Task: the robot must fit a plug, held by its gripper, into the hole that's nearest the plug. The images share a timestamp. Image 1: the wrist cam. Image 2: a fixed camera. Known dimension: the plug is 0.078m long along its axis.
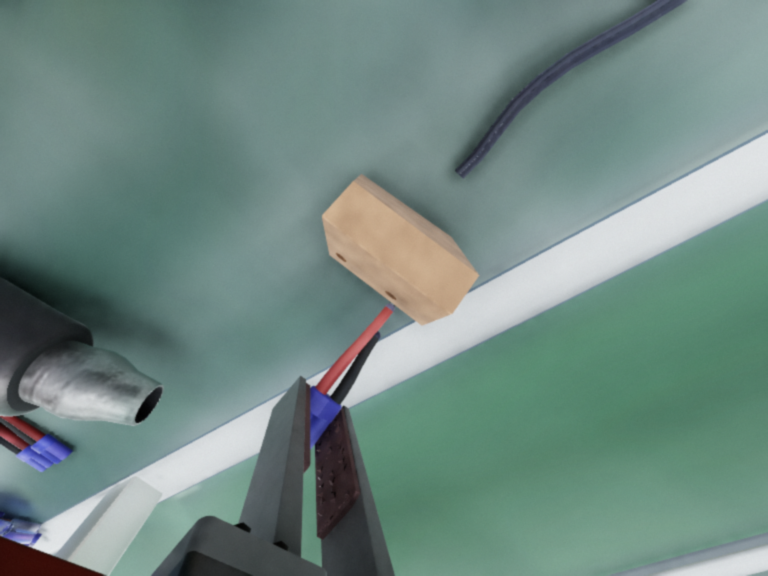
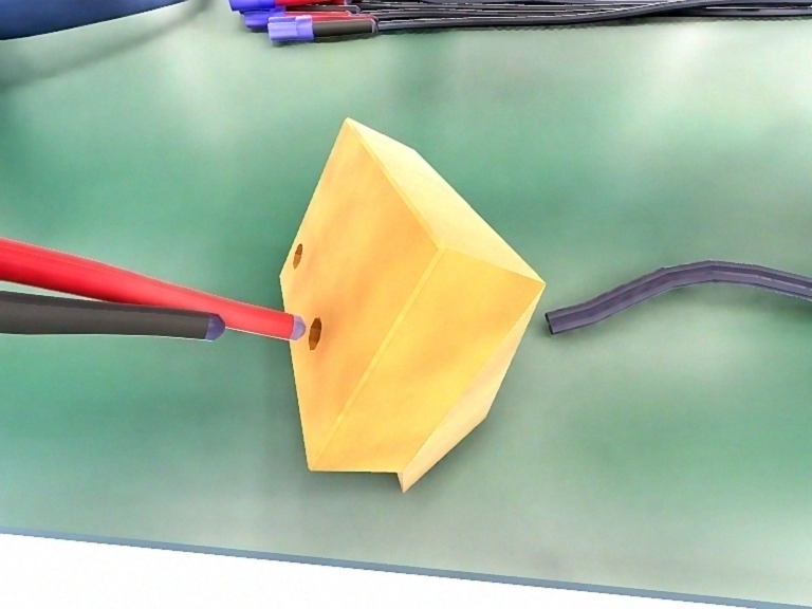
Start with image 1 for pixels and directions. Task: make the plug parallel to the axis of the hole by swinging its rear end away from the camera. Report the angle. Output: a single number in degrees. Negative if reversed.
-1

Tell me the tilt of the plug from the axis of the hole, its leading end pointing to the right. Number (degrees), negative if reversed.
-1

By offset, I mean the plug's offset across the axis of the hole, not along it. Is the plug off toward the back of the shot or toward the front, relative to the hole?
Toward the front

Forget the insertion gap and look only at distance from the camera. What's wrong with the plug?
Too close to the camera.

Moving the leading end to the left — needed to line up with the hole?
yes

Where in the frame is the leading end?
[392, 304]

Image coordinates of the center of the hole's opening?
[390, 295]

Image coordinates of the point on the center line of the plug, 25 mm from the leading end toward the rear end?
[362, 344]

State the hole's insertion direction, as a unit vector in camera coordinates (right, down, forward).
[0.60, -0.77, 0.24]

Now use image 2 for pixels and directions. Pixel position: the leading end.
[304, 329]

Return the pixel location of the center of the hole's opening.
[314, 333]

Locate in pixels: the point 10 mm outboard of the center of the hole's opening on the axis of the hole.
[268, 324]

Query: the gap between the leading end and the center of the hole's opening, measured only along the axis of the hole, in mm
4.0

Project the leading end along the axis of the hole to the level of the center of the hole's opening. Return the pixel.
[323, 333]

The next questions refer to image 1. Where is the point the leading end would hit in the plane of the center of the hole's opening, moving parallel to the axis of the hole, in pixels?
[397, 298]
